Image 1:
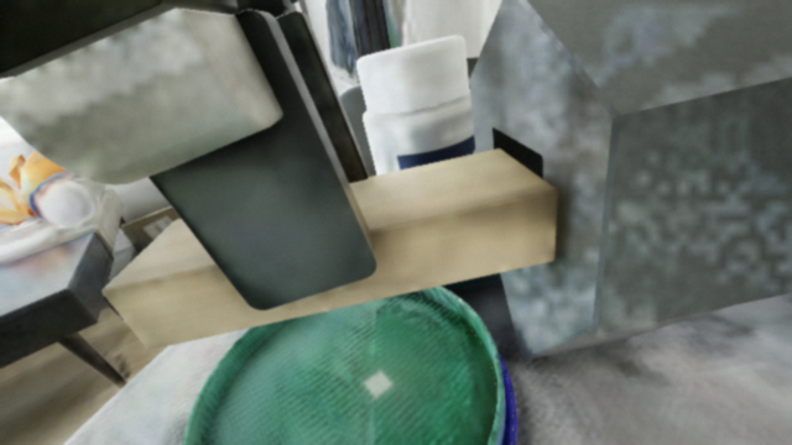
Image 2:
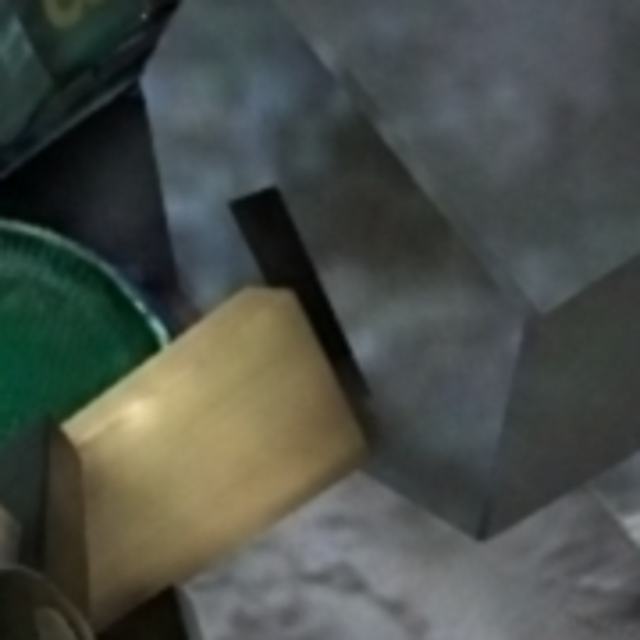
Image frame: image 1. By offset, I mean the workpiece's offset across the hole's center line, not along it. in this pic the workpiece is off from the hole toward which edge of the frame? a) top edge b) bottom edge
b
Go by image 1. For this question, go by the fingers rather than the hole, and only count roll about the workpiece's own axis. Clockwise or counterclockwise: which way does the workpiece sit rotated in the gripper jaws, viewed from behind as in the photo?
Counterclockwise
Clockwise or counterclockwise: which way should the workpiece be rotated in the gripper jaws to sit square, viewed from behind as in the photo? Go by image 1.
Clockwise
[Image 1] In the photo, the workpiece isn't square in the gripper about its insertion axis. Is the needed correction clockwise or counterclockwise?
Clockwise
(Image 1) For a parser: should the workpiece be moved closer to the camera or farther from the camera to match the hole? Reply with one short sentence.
It should be moved farther from the camera.
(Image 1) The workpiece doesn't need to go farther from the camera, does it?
Yes, it does.
